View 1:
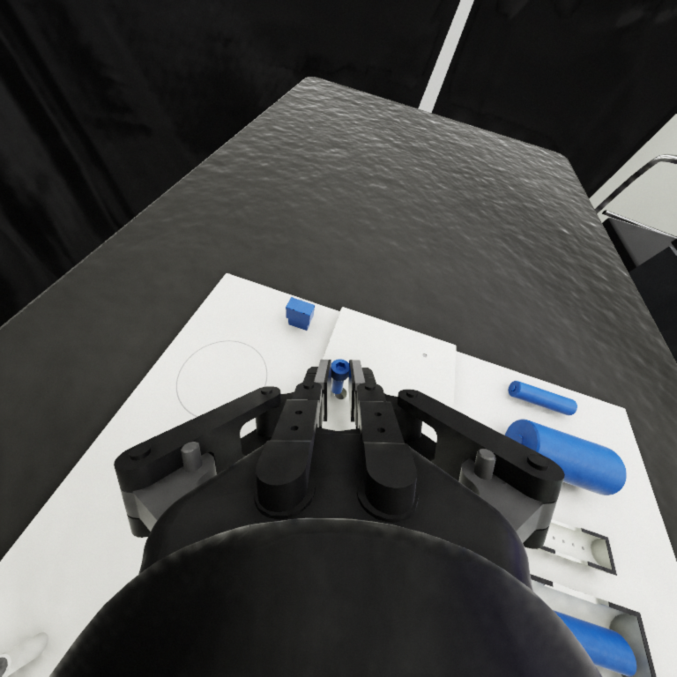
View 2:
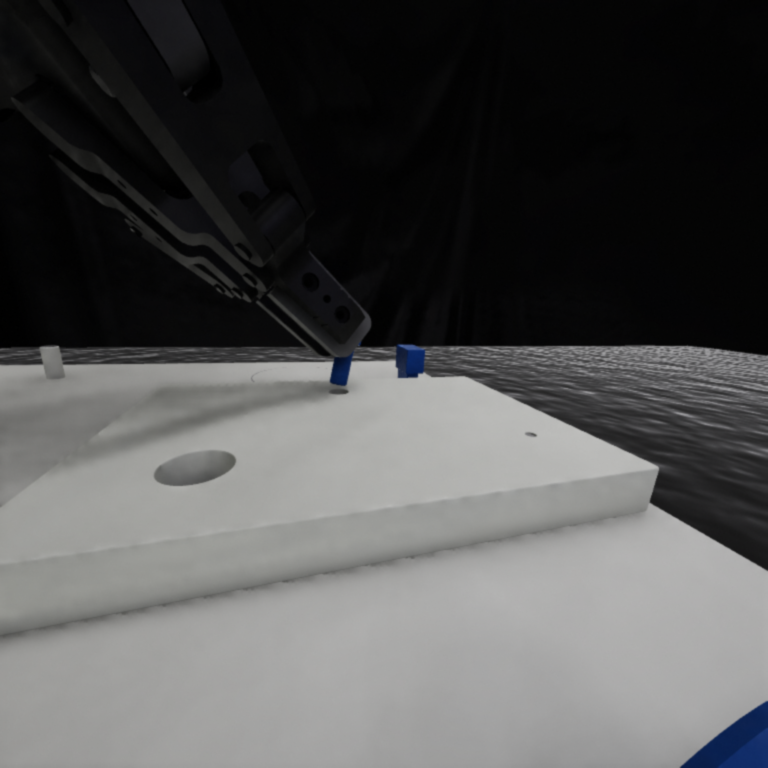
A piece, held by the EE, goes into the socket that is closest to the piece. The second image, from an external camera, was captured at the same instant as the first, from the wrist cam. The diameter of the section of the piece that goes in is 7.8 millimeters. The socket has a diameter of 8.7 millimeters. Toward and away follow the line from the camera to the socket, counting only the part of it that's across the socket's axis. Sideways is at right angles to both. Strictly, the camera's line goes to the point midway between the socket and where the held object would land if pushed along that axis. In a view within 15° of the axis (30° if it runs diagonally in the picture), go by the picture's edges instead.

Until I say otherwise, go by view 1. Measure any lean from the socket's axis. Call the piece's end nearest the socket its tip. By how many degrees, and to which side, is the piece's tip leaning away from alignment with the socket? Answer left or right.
9 degrees, right
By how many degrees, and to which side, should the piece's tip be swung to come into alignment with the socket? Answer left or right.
9 degrees, left
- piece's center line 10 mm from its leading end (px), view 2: (342, 362)
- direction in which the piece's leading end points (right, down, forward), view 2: [-0.21, 0.97, 0.08]
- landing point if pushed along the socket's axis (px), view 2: (337, 389)
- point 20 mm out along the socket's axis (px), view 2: (338, 346)
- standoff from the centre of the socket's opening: 2 mm
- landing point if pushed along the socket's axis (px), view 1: (336, 391)
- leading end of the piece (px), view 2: (337, 384)
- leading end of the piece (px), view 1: (336, 389)
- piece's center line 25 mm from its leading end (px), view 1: (340, 367)
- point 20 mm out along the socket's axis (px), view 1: (345, 382)
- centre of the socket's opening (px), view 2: (338, 391)
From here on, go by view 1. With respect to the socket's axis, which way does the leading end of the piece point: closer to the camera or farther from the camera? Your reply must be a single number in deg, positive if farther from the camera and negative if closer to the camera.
-11
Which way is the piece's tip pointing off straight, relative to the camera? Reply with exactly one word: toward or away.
toward
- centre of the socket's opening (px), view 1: (340, 393)
